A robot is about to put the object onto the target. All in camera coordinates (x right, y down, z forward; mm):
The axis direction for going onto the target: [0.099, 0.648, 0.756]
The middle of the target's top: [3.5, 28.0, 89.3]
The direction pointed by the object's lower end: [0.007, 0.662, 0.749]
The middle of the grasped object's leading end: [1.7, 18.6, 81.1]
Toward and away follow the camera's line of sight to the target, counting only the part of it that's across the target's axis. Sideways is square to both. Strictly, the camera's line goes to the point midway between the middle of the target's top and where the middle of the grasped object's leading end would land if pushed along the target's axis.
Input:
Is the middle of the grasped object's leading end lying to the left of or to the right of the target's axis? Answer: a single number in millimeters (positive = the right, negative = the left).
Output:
-0.3
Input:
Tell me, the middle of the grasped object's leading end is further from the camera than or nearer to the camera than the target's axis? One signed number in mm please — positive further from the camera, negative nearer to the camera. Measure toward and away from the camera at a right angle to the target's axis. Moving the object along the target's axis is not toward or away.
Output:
1.8
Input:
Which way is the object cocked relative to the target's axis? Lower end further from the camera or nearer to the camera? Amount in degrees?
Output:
0°
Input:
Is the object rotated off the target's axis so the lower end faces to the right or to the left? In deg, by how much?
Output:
5° left
